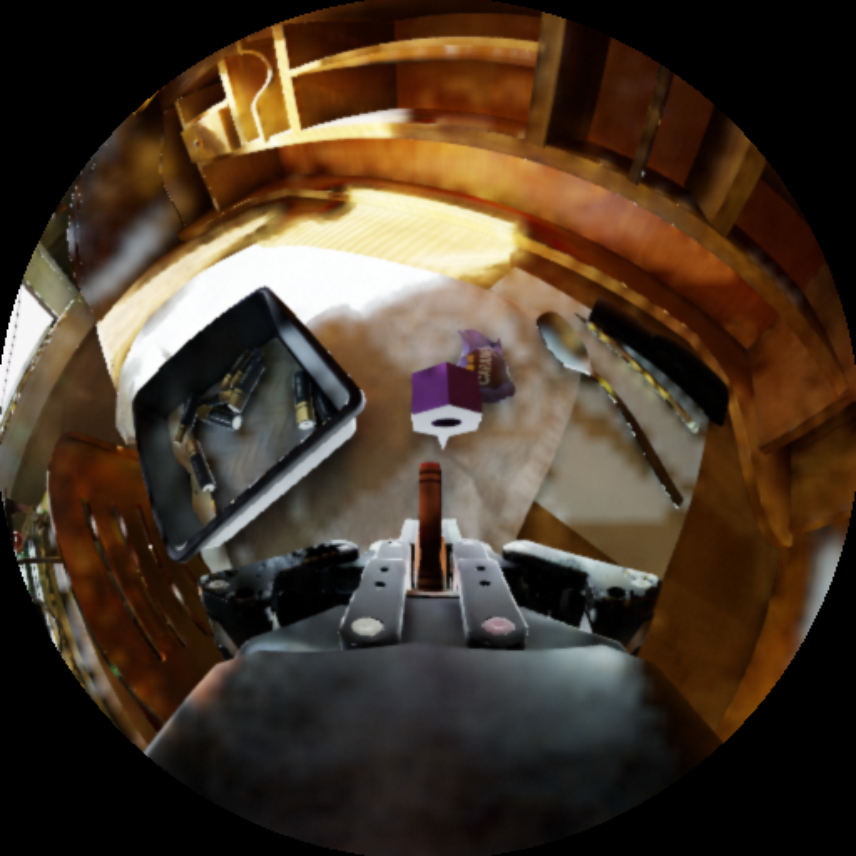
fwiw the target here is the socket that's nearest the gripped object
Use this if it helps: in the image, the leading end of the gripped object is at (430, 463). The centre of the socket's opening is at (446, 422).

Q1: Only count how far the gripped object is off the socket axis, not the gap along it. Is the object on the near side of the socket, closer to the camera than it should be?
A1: No

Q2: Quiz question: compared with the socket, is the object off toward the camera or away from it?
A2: Away from it

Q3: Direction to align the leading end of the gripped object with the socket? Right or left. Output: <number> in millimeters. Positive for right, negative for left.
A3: 10.1

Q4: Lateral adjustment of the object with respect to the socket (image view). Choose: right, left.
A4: Right

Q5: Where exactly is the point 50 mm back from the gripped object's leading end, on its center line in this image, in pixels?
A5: (430, 553)

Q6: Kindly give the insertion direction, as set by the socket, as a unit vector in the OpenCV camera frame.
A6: [-0.02, -0.92, 0.40]

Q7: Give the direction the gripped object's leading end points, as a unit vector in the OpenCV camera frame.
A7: [0.00, -0.89, 0.46]

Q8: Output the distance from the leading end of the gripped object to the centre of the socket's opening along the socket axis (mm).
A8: 21.5 mm

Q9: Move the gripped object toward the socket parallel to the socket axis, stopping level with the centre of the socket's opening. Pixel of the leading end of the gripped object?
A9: (429, 428)

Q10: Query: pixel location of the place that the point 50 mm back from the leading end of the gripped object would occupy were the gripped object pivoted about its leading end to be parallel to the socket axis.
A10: (432, 553)
